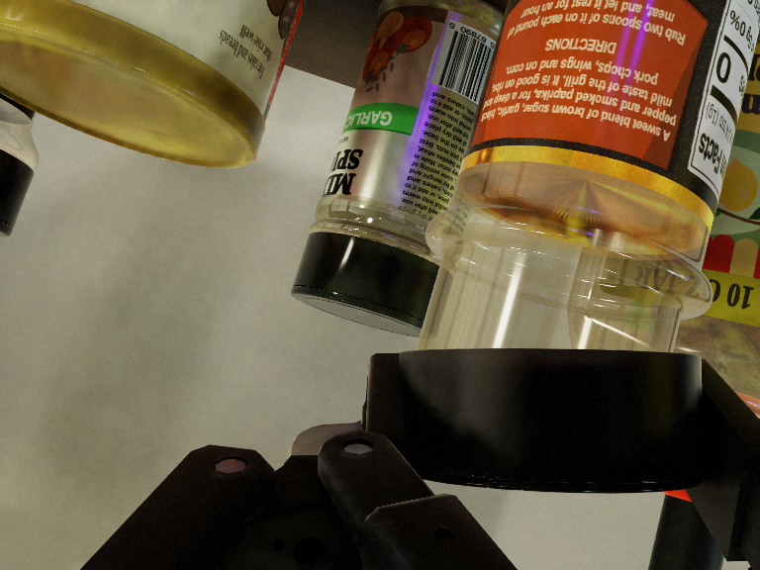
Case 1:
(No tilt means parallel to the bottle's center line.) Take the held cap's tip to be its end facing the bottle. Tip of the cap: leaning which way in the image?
Left

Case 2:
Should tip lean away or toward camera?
away

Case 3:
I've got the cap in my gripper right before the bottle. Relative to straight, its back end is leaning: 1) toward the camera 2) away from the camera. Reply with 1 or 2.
2

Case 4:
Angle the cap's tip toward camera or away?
away

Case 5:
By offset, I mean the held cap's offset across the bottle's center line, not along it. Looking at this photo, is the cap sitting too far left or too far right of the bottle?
It's sitting too far right.

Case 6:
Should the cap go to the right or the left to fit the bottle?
It should go to the left.

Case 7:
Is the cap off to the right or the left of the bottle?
It's off to the right.
